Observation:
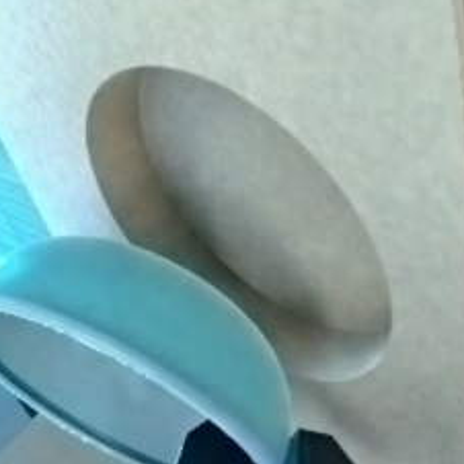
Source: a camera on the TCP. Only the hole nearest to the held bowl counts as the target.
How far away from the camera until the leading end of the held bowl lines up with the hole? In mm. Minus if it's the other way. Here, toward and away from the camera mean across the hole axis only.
-21.4

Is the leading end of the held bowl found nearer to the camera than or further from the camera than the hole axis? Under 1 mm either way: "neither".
Further

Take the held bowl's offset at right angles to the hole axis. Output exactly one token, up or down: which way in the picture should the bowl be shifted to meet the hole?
up

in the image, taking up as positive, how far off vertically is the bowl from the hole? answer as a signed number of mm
-2.0 mm

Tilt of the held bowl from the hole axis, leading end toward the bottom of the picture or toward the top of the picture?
Up

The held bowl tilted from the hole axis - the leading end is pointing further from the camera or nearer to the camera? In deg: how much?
Further, 1.7°

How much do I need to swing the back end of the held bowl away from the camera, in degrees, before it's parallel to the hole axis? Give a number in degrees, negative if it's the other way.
1.7

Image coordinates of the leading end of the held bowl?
(164, 309)

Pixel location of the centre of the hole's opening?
(223, 238)

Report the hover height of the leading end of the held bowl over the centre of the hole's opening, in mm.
8.6 mm

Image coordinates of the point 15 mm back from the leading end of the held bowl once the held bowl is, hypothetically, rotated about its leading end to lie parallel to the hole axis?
(111, 360)

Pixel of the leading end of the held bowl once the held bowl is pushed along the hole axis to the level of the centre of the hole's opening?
(193, 281)
